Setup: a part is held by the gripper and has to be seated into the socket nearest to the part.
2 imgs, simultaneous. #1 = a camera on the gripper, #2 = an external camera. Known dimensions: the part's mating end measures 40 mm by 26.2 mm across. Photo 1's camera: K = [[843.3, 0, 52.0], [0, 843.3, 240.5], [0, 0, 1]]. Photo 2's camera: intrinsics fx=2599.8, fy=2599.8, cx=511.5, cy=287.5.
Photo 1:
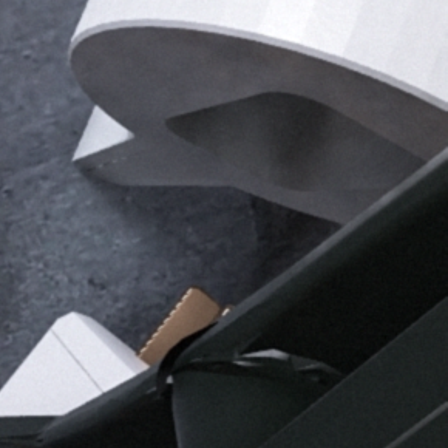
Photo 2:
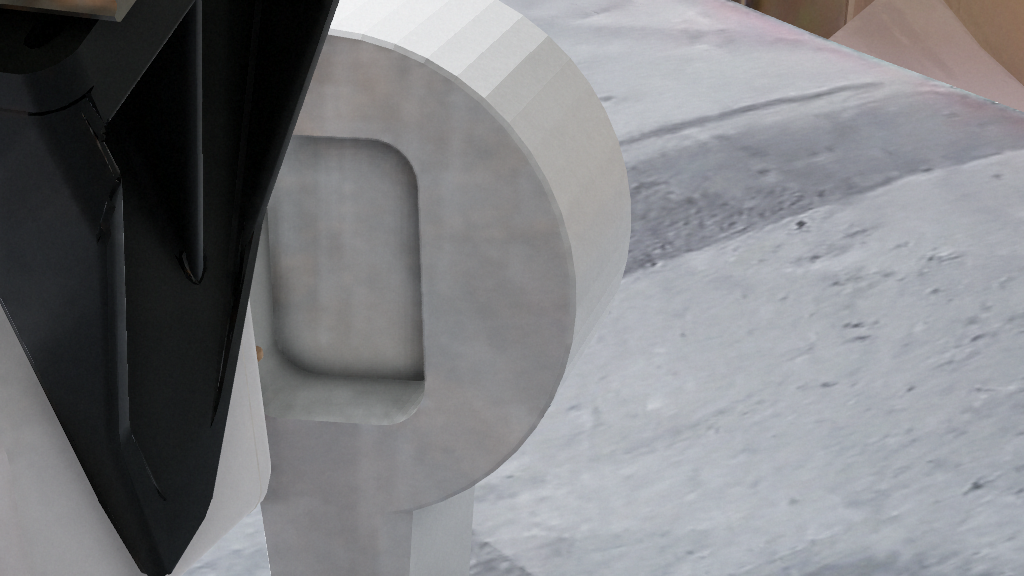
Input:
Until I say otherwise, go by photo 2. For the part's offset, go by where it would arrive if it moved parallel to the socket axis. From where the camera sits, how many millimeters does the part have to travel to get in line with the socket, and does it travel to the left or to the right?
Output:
3 mm, to the right
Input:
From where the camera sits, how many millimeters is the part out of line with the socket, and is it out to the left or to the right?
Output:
3 mm, to the left
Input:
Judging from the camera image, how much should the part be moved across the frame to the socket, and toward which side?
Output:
3 mm toward the right
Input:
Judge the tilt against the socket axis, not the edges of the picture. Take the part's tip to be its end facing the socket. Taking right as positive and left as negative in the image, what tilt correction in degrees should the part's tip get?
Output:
-14°
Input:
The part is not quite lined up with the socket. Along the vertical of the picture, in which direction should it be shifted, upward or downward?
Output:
Downward
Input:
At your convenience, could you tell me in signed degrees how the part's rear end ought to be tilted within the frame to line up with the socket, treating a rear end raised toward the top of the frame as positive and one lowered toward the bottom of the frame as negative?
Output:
+9°
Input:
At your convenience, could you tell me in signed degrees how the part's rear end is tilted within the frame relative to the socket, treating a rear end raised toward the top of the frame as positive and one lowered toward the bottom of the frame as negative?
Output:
-9°
